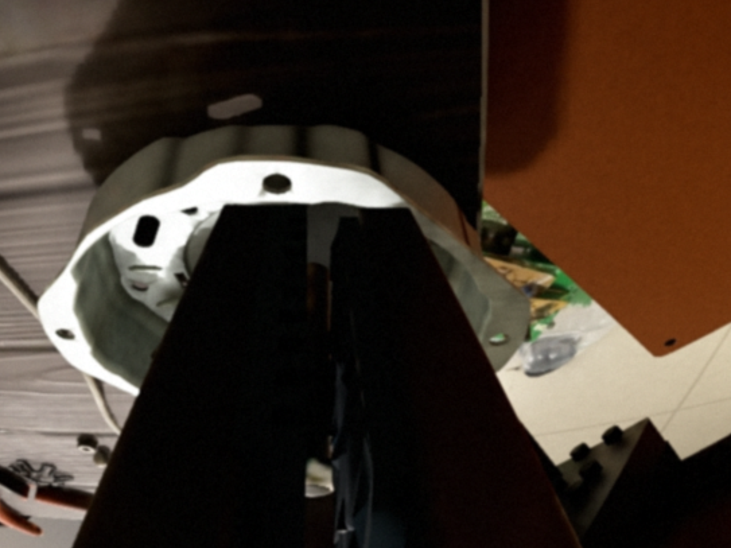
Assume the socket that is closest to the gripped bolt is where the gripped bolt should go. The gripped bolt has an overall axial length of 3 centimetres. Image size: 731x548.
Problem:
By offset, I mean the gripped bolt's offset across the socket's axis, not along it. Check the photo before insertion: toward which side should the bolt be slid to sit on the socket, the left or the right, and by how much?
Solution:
The left, 5.3 mm
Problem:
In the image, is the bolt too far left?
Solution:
No
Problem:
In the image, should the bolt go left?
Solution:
Yes
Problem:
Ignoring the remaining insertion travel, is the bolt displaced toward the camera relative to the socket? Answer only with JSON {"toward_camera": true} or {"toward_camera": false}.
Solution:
{"toward_camera": true}
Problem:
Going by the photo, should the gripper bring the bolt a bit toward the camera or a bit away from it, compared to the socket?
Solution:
A bit away from the camera, 2.0 mm.
